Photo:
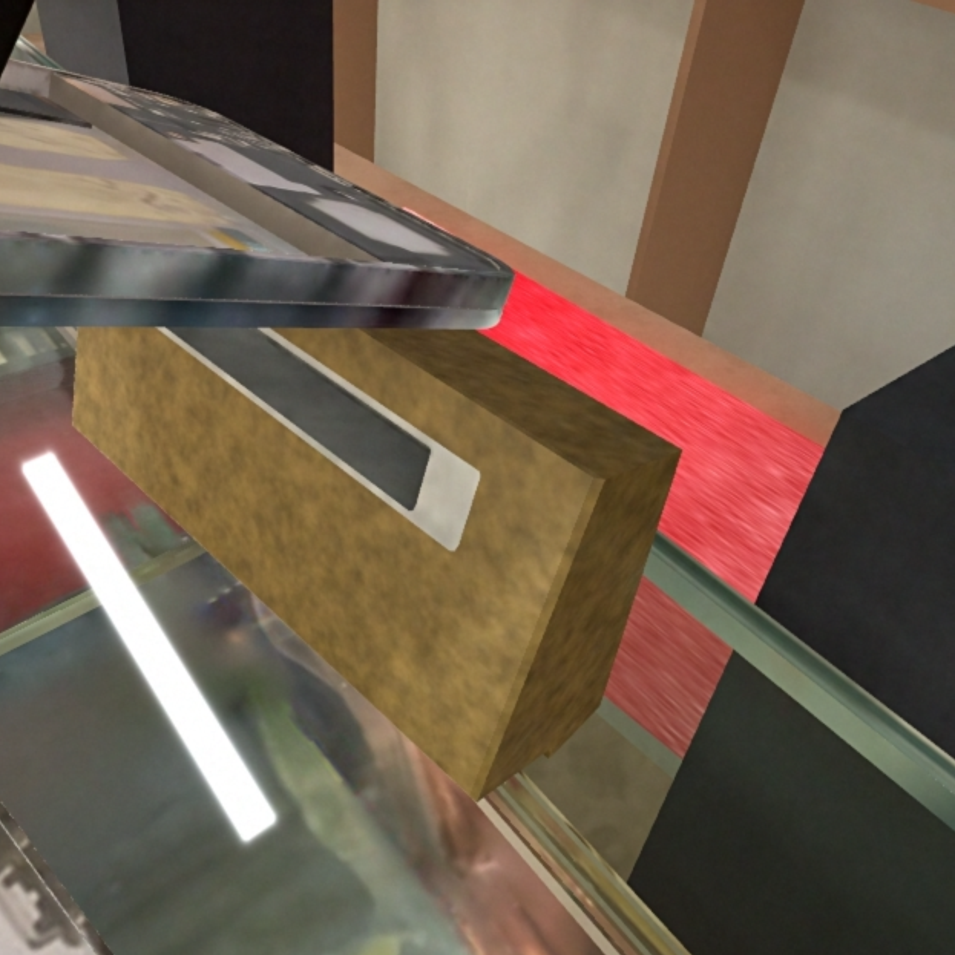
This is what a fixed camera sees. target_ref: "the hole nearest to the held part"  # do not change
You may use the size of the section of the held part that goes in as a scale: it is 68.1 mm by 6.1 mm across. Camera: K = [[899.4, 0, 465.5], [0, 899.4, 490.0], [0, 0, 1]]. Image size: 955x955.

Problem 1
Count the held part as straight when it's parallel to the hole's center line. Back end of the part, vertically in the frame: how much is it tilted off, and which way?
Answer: 4.8°, up
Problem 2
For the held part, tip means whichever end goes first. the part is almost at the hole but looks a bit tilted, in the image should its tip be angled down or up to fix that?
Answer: its tip should be angled up.
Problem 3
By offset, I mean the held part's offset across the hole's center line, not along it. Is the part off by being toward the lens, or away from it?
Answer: Toward the lens, 27.1 mm.
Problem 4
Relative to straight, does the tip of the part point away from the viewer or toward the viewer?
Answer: away
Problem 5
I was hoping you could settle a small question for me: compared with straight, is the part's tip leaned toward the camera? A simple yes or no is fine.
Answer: No
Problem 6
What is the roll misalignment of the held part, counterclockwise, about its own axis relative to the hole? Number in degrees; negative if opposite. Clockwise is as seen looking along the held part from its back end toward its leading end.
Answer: +0.1
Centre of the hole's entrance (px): [263, 367]
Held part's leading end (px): [339, 201]
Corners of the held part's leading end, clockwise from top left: [210, 108], [521, 269], [503, 320], [202, 150]
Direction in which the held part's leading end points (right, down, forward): [0.63, -0.14, 0.76]
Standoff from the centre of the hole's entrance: 5.1 mm
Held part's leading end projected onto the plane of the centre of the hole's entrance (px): [367, 202]
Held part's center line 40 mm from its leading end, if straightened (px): [26, 193]
